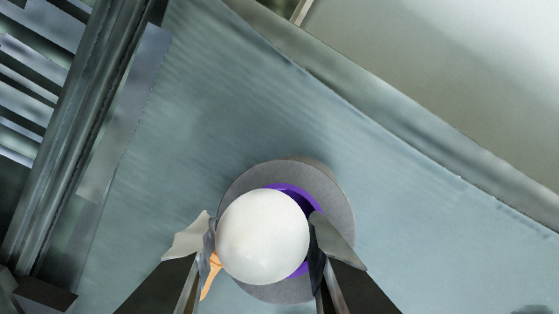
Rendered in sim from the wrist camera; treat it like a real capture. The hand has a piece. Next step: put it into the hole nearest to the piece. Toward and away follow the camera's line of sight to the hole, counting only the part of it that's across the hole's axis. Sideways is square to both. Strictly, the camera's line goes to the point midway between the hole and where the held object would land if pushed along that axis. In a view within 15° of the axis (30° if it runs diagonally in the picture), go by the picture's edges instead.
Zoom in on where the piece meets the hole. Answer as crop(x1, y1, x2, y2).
crop(170, 144, 340, 314)
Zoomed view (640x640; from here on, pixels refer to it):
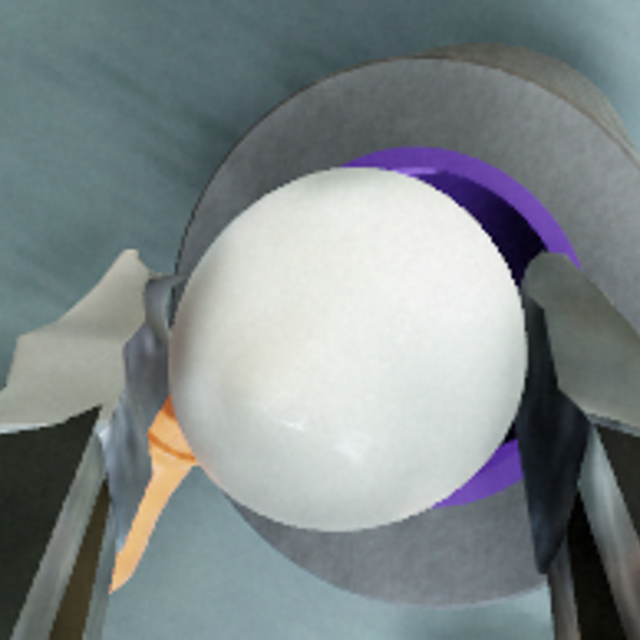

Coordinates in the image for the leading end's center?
(362, 335)

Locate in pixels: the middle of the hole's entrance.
(417, 323)

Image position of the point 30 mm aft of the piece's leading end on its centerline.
(267, 391)

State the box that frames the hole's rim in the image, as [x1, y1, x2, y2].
[273, 168, 570, 483]

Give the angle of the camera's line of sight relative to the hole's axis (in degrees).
15°

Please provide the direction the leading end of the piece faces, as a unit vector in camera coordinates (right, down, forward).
[0.24, 0.08, 0.97]

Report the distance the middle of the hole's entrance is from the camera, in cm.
14.9 cm

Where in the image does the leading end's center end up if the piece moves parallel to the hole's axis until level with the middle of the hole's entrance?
(399, 320)

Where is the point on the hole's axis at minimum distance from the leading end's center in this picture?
(382, 338)

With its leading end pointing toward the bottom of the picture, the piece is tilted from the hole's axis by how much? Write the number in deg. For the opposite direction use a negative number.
-3

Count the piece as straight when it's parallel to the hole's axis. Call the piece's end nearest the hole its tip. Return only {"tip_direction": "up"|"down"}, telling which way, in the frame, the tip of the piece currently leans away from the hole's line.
{"tip_direction": "up"}

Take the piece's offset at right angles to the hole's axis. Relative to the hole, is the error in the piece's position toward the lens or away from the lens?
Away from the lens

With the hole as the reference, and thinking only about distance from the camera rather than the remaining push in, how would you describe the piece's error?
Further from the camera than the target
